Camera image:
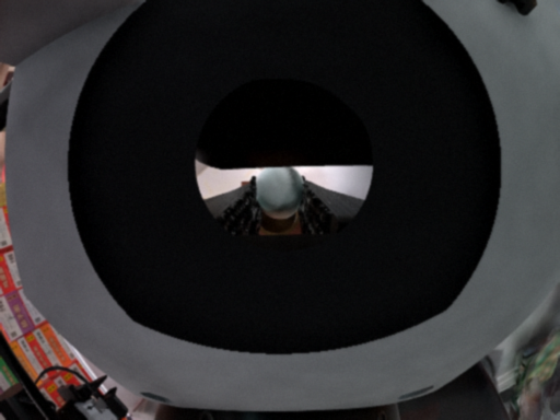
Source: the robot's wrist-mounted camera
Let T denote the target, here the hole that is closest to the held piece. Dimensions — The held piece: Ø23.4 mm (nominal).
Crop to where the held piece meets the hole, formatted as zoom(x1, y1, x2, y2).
zoom(230, 130, 350, 250)
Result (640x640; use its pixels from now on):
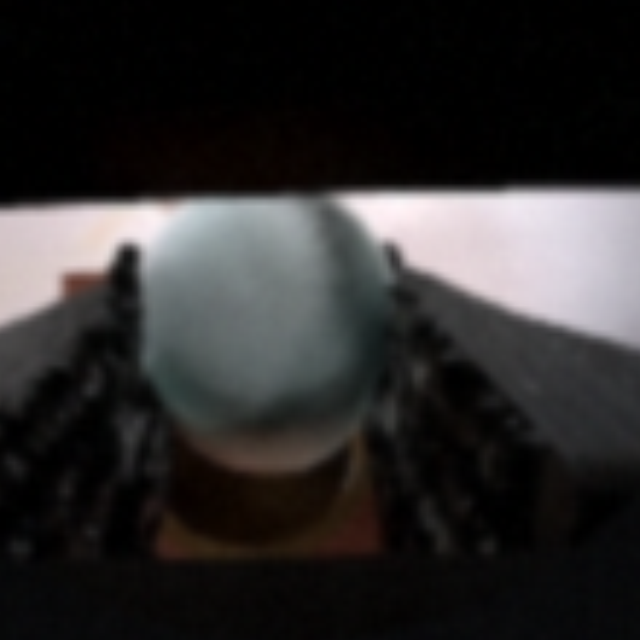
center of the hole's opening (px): [248, 432]
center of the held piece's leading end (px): [268, 362]
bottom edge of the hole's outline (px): [248, 547]
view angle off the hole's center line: 6°
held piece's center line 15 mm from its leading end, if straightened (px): [268, 336]
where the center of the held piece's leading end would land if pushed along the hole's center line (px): [267, 376]

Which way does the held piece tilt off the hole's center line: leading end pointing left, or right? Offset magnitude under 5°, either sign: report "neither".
neither

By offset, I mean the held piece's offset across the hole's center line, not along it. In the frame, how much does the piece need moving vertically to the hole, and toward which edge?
6.3 mm, toward the bottom edge

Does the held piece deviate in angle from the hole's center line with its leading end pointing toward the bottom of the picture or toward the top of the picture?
down

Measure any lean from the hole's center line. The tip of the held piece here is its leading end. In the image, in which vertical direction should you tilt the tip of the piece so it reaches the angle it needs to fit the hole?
Up
